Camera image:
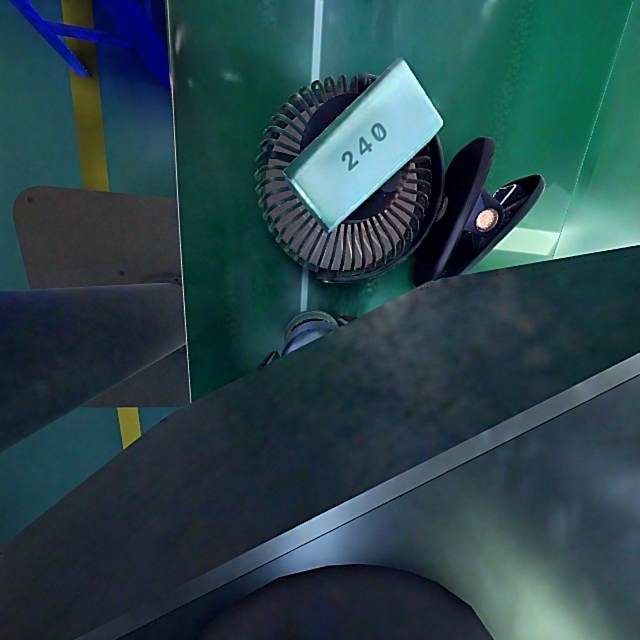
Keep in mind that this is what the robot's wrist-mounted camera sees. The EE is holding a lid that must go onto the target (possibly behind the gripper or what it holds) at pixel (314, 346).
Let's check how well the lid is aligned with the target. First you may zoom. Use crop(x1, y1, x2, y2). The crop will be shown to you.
crop(250, 270, 390, 410)
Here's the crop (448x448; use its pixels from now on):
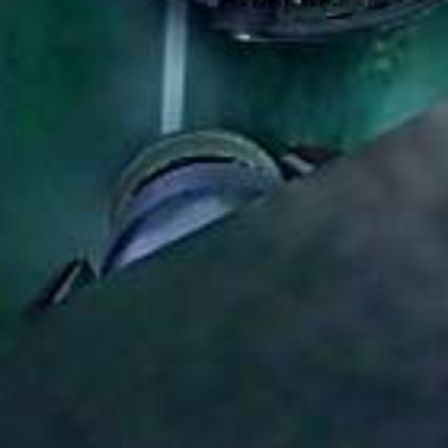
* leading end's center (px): [214, 269]
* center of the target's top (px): [207, 243]
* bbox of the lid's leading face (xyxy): [101, 162, 322, 367]
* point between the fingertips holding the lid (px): [207, 251]
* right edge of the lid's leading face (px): [322, 245]
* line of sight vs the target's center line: 20°
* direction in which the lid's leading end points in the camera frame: [-0.13, -0.26, 0.96]
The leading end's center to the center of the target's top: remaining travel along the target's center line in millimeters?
Hard to tell from this far: probably 6 to 26 mm. A closer look would help.
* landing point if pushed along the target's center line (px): [209, 246]
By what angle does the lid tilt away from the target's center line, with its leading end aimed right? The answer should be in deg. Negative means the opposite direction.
-1
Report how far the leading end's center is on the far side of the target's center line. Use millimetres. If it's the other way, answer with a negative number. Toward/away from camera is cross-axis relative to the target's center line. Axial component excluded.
+1.3
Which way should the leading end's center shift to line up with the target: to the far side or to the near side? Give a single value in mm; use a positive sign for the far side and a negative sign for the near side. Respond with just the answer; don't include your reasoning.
-1.3
